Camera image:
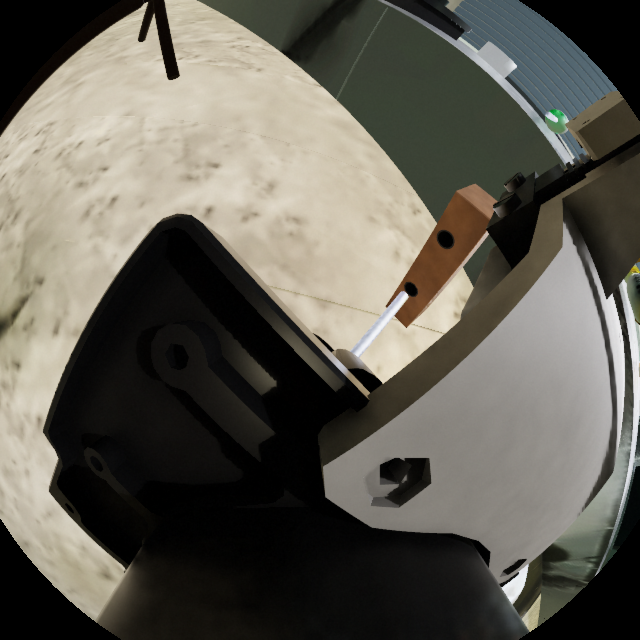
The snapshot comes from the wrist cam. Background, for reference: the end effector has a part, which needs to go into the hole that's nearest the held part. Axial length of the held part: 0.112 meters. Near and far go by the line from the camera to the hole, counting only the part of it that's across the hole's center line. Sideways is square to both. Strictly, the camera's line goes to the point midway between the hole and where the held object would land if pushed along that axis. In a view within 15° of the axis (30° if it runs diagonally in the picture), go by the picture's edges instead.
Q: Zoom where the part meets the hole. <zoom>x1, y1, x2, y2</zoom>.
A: <zoom>350, 250, 450, 350</zoom>
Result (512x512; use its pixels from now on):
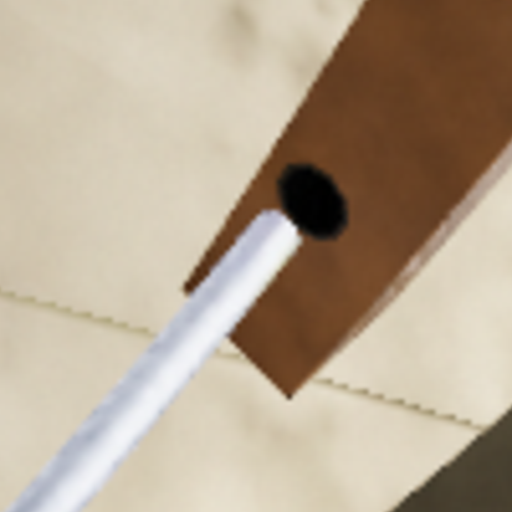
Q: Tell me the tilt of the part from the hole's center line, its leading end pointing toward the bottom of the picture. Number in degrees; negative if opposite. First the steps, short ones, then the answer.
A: Leading end at (279, 229)
30 mm back along its center line: (142, 396)
If it were straight, that would be at (118, 357)
The difference has a component of 45.9 px toward the bottom of the picture
At about 9.22 px/mm, that's 45.9 / 9.22 = 5.0 mm
Its back end leans asin(5.0 / 30) = 10° that way, so its leading end points toward the top of the picture
Answer: -10
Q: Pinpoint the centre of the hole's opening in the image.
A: (312, 202)
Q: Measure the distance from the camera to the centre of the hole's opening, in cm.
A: 17.0 cm
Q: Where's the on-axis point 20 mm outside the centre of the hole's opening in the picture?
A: (216, 278)
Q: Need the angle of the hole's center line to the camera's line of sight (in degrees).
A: 46
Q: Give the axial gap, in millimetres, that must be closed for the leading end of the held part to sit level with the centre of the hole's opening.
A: 8.8 mm
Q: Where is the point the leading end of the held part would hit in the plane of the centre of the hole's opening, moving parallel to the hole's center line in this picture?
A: (319, 197)
